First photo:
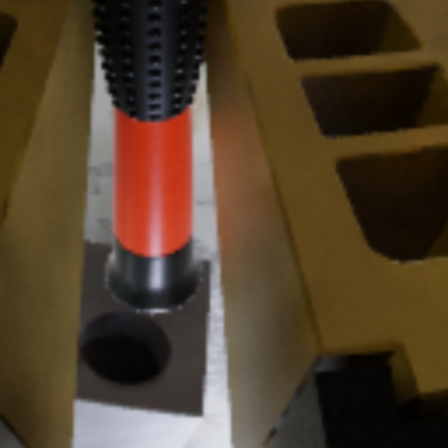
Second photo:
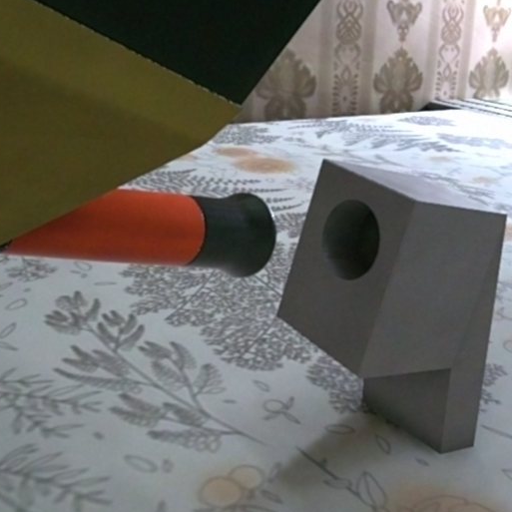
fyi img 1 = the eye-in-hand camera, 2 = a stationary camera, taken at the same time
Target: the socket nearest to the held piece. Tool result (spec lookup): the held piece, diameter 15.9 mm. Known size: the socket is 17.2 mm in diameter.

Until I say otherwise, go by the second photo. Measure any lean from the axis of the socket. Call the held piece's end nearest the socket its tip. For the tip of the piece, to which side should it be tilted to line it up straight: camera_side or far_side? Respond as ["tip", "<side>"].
["tip", "camera_side"]

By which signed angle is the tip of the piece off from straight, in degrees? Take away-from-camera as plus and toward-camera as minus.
+11°

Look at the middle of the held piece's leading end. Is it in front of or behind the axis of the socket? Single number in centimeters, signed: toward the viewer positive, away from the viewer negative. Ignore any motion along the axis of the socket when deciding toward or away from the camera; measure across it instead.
-0.05

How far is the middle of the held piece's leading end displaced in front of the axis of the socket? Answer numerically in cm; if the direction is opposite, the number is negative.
-0.05

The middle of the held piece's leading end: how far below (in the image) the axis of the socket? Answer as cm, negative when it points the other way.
0.07

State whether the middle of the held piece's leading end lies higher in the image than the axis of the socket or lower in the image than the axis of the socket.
lower

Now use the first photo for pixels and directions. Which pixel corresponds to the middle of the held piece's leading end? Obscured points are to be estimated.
(153,277)

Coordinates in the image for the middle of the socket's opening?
(125,347)

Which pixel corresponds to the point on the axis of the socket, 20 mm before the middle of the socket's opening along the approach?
(144,299)

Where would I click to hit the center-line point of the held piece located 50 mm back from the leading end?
(152,84)

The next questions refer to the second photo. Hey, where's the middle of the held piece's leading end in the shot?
(247,235)

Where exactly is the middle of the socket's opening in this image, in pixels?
(349,239)

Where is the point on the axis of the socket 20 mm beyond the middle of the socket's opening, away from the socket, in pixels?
(276,233)

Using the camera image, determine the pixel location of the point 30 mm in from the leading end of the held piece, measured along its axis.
(113,225)

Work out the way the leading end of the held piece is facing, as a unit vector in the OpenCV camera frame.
[0.57, 0.05, 0.82]

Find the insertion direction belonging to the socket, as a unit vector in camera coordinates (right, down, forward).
[0.71, 0.06, 0.70]

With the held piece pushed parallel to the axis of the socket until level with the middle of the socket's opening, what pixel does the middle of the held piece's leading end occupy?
(347,243)

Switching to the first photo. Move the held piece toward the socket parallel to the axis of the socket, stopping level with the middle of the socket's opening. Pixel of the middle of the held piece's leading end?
(127,343)
